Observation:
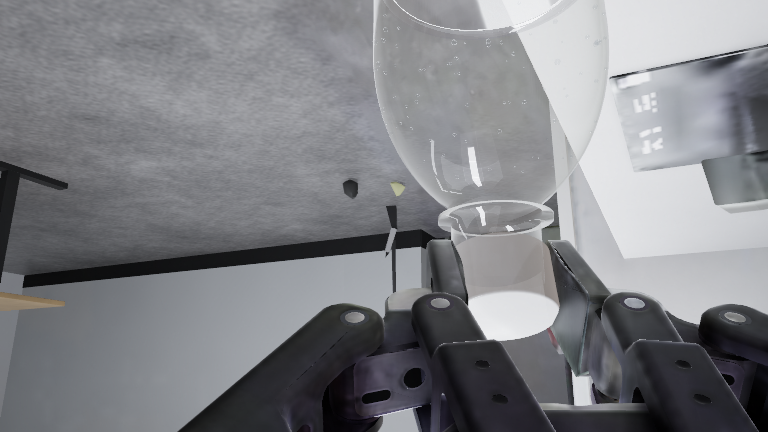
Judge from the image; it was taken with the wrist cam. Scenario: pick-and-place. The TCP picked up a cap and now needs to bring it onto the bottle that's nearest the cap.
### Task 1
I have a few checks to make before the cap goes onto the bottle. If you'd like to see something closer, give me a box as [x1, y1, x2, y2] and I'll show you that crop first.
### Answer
[370, 140, 620, 390]
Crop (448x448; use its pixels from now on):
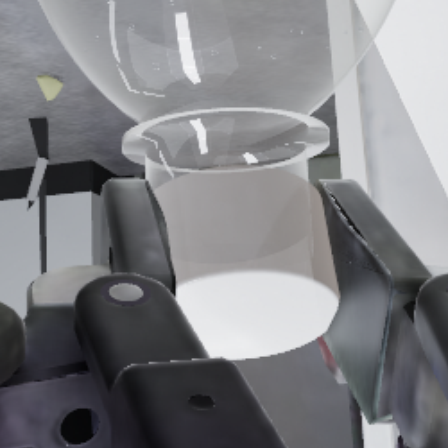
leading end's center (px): (227, 217)
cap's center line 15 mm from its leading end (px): (238, 303)
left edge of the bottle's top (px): (121, 155)
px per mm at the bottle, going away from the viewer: 1.6
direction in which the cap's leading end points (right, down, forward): [0.00, -0.81, 0.59]

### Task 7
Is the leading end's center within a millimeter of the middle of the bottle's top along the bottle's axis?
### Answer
no
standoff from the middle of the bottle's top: 11.2 mm
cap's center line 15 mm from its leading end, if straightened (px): (232, 313)
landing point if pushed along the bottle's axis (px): (224, 149)

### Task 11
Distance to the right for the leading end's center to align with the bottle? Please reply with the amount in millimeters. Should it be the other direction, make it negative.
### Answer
0.0

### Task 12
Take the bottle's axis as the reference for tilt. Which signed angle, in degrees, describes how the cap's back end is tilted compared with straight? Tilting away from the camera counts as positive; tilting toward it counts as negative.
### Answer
-19°

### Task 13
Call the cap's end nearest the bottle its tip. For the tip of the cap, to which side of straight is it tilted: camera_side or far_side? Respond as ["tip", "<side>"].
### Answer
["tip", "far_side"]
